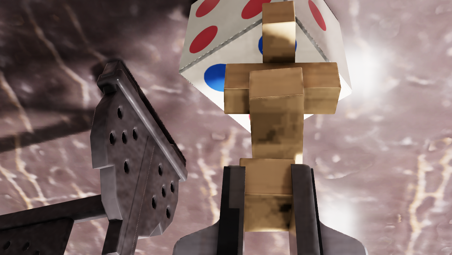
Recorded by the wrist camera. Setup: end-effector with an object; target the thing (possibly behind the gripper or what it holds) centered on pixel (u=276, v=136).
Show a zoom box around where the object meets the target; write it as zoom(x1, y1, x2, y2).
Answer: zoom(180, 60, 370, 250)
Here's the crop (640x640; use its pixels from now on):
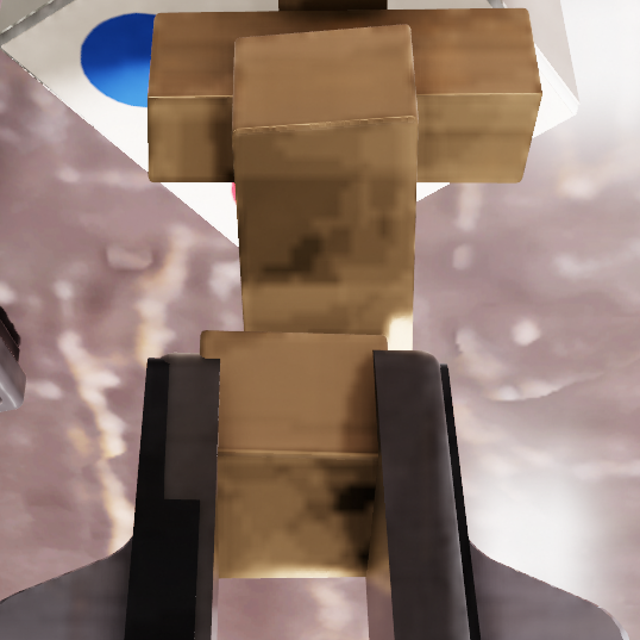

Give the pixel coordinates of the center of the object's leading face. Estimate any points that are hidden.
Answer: (296, 394)

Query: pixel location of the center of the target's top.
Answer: (326, 257)

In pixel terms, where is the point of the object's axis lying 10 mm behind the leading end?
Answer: (297, 476)

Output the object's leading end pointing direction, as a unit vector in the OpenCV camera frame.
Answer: [0.04, -0.71, 0.71]

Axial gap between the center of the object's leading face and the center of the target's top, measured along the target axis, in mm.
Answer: 13.6 mm

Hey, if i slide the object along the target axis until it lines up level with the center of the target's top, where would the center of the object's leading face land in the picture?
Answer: (295, 293)

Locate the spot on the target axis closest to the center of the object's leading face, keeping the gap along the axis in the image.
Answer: (328, 358)

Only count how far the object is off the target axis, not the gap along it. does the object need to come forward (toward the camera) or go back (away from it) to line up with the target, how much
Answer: forward, 5.3 mm

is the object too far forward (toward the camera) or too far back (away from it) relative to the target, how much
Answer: too far back, 5.3 mm

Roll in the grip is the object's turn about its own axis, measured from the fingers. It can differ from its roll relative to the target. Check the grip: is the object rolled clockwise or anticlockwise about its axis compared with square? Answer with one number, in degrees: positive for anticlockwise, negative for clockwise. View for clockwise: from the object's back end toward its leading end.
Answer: 3

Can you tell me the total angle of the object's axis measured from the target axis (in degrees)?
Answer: 1
